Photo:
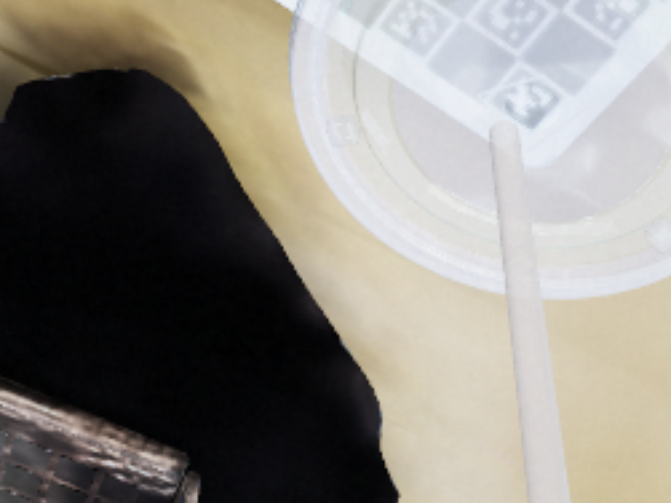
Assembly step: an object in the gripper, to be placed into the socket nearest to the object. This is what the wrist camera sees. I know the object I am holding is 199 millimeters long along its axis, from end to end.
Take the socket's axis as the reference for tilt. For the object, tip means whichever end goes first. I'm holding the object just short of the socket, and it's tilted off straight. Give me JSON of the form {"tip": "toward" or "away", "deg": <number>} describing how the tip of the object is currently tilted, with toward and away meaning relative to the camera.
{"tip": "away", "deg": 9}
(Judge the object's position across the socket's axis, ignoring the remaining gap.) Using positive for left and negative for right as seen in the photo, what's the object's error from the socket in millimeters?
+3.4 mm
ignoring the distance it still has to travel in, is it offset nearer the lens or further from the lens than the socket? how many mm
further from the lens, 1.1 mm
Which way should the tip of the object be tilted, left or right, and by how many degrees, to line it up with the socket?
Right, 11 degrees
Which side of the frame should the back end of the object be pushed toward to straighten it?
Left
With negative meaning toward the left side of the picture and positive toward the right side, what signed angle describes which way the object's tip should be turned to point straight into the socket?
+11°
